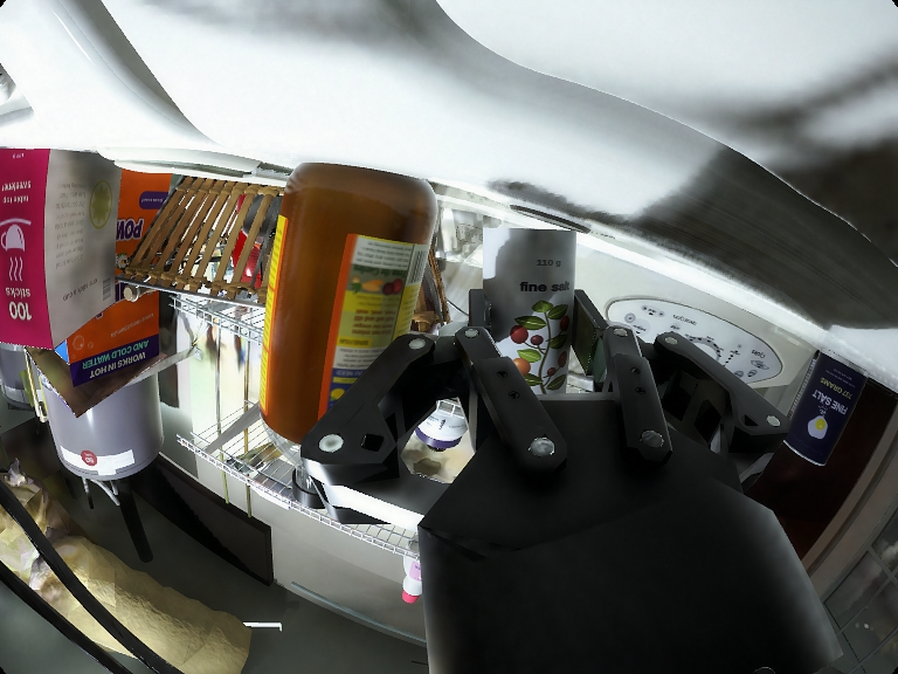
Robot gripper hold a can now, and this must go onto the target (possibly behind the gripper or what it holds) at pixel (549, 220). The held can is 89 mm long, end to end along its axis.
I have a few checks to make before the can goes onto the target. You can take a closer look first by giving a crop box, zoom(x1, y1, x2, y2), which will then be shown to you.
zoom(400, 160, 660, 420)
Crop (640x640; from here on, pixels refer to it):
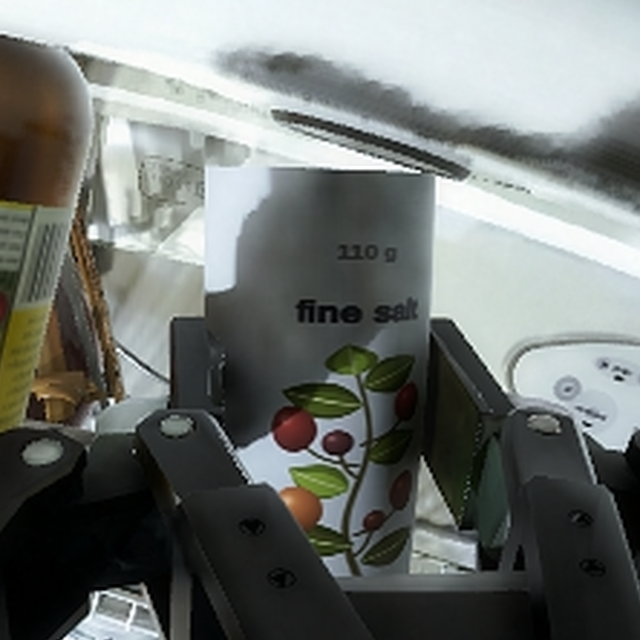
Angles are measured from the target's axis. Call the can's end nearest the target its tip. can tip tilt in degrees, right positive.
-15.6
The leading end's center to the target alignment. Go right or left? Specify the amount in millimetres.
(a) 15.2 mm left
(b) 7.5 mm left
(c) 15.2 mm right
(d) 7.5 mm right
d
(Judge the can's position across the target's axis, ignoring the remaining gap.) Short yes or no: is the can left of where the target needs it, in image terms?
Yes
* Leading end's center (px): x=320, y=168
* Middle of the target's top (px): x=368, y=148
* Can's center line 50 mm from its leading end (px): x=311, y=444
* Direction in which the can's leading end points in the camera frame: [-0.01, -0.96, -0.28]
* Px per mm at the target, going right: 5.2
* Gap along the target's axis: 6.9 mm
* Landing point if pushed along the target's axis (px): x=331, y=130
